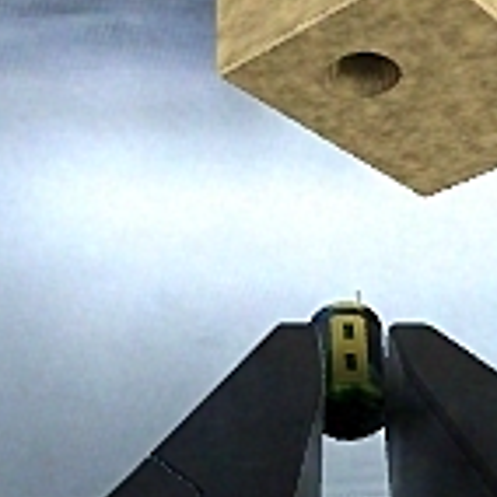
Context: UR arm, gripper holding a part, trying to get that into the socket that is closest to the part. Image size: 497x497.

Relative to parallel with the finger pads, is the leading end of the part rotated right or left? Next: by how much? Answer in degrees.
Right, 1°

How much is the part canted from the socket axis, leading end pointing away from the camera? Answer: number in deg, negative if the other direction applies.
+26

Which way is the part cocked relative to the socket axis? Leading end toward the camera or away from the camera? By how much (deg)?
Away, 26°

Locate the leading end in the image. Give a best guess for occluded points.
(343, 303)

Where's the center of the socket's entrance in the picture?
(361, 76)

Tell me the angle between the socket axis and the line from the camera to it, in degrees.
56°

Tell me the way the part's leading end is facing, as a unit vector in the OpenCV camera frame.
[0.01, -0.61, 0.79]

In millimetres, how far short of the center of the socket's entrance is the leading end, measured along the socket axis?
30.8 mm

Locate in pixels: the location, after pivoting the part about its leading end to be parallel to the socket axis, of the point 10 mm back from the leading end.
(348, 387)

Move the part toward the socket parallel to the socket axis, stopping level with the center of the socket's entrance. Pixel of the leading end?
(329, 78)
